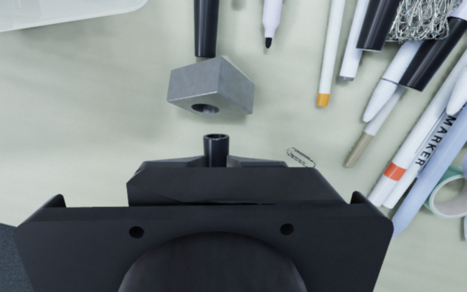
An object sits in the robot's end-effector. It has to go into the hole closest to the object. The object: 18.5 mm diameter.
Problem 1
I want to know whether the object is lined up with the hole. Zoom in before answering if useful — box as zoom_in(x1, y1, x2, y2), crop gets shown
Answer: zoom_in(170, 90, 270, 190)
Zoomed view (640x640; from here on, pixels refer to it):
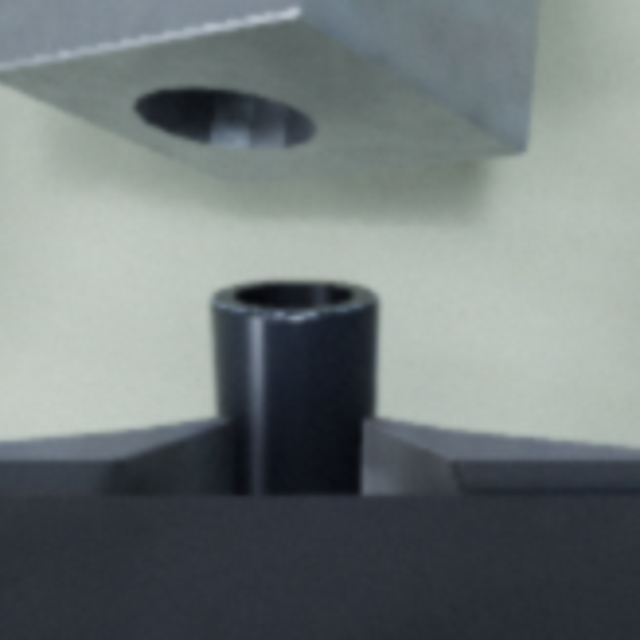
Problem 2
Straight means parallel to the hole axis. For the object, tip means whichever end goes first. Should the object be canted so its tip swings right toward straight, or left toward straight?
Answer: Right
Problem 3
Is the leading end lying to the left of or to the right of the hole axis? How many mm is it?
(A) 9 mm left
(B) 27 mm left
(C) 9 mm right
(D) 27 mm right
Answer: C
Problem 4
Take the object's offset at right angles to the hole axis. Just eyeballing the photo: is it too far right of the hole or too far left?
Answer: It's too far right.
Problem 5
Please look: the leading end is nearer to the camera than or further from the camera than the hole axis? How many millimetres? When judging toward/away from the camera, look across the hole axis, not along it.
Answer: Further, 4 mm
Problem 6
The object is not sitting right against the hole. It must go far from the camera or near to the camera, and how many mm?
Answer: Near to the camera, by 4 mm.
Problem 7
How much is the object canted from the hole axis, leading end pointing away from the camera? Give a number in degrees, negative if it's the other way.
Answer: -23
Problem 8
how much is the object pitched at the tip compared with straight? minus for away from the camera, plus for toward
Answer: +23°
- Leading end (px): (294, 295)
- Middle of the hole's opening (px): (226, 120)
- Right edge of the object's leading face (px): (381, 294)
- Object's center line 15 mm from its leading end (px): (296, 430)
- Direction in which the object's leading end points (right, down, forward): [0.00, -0.97, -0.25]
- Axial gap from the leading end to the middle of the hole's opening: 17 mm
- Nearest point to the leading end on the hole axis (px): (207, 277)
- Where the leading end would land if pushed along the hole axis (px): (311, 142)
